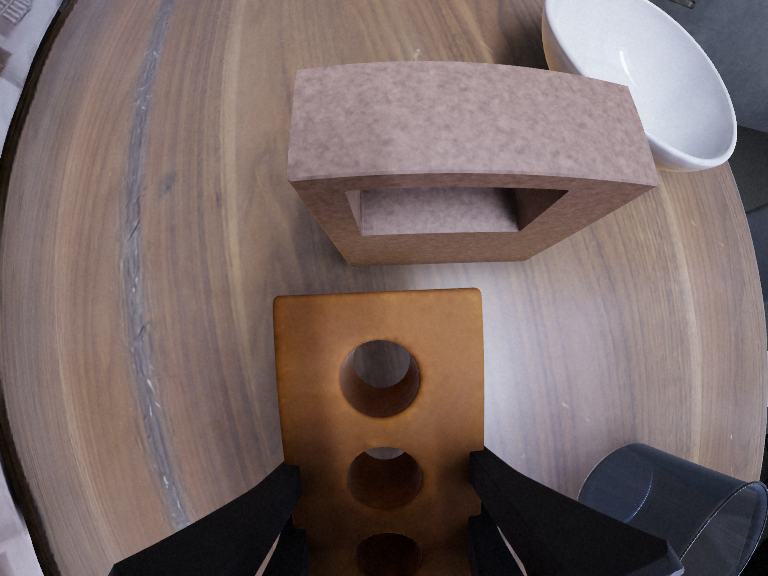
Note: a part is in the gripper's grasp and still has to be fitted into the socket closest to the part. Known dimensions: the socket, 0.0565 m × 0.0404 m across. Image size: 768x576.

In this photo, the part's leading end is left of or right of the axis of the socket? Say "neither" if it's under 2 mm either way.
left
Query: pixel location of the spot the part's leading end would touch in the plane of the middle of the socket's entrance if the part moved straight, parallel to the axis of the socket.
(375, 225)
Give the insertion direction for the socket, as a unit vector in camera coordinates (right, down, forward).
[-0.03, -0.99, 0.12]
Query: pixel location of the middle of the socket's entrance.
(451, 214)
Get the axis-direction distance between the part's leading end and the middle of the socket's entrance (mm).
22
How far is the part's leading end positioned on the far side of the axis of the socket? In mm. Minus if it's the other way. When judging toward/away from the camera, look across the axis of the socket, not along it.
8
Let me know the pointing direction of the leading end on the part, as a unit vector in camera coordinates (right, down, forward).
[-0.04, -1.00, 0.07]
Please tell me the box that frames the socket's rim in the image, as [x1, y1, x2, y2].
[344, 190, 570, 235]
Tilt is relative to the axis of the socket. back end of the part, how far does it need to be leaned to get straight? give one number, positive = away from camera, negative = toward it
-3°
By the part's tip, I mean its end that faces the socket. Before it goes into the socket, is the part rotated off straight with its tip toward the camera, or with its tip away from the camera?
It's rotated with its tip toward the camera.
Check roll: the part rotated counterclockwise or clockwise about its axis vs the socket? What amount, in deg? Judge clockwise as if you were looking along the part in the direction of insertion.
2 degrees clockwise
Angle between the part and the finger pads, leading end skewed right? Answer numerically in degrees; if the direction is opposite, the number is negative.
0
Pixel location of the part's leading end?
(377, 295)
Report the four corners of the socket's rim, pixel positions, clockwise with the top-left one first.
(344, 191), (570, 190), (519, 231), (361, 235)
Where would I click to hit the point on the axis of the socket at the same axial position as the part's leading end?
(457, 288)
